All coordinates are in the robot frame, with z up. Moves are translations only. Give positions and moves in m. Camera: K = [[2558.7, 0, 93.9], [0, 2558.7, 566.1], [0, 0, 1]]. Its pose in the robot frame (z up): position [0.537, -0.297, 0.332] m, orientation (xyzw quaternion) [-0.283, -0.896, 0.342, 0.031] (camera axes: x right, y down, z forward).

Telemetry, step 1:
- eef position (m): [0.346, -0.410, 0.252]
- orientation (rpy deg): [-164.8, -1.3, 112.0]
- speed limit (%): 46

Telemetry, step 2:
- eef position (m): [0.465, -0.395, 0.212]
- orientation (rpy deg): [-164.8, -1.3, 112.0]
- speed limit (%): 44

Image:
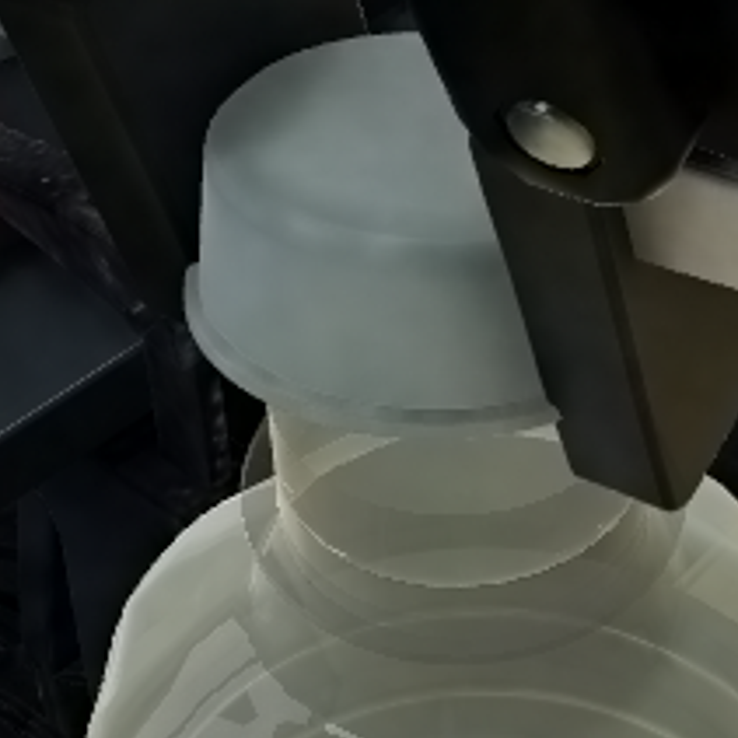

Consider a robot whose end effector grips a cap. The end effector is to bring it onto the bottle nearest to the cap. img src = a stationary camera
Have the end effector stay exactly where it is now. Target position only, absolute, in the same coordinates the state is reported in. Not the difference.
[0.465, -0.395, 0.212]
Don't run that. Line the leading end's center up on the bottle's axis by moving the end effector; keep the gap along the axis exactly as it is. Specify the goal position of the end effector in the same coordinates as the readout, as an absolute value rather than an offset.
[0.462, -0.396, 0.212]
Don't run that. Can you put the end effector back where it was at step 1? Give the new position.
[0.346, -0.410, 0.252]
